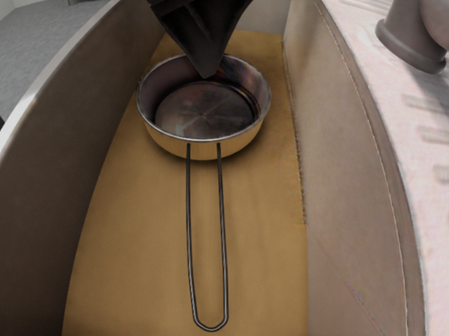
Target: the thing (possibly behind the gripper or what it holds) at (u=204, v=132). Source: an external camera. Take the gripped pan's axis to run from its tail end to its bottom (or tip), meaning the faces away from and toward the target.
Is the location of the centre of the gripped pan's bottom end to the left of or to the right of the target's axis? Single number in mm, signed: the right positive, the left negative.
-0.4
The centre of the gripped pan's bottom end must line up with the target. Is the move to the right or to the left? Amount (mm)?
Right, 0.4 mm
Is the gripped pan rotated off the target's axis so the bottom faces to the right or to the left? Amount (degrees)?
Left, 2 degrees
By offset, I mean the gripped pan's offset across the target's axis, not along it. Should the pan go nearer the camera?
Yes
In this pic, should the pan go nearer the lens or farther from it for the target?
Nearer
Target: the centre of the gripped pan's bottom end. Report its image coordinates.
[203, 115]
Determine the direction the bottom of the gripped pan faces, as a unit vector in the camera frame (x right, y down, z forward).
[-0.10, 0.60, 0.79]
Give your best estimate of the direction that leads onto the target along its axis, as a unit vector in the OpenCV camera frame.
[-0.07, 0.60, 0.80]
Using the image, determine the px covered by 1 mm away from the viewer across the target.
1.0
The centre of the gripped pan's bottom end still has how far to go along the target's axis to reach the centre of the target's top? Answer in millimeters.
2.4 mm
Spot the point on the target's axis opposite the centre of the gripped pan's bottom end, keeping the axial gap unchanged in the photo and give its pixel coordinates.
[204, 130]
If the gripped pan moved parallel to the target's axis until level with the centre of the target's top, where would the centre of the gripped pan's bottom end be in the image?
[203, 117]
